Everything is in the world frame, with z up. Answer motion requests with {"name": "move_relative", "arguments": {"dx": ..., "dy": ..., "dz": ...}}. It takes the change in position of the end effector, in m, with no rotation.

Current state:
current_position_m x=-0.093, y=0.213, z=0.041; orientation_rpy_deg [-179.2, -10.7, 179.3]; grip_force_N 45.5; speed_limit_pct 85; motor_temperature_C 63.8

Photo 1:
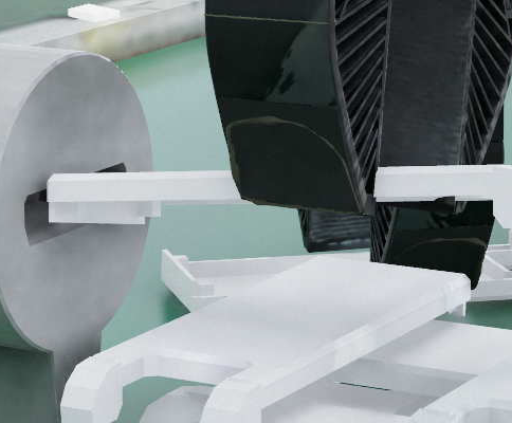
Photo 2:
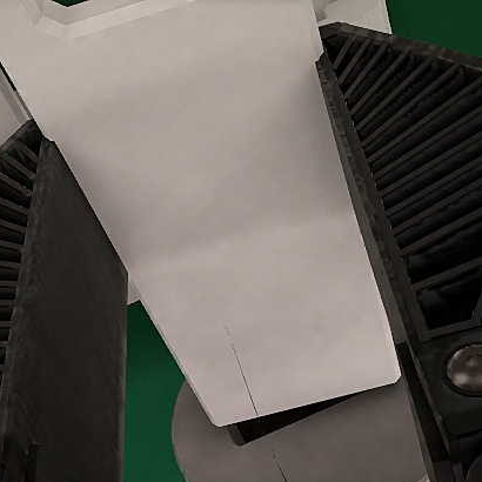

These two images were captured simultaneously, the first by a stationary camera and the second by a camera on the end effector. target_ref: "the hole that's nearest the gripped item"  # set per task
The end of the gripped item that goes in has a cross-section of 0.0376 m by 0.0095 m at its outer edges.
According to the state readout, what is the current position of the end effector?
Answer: x=-0.093, y=0.213, z=0.041
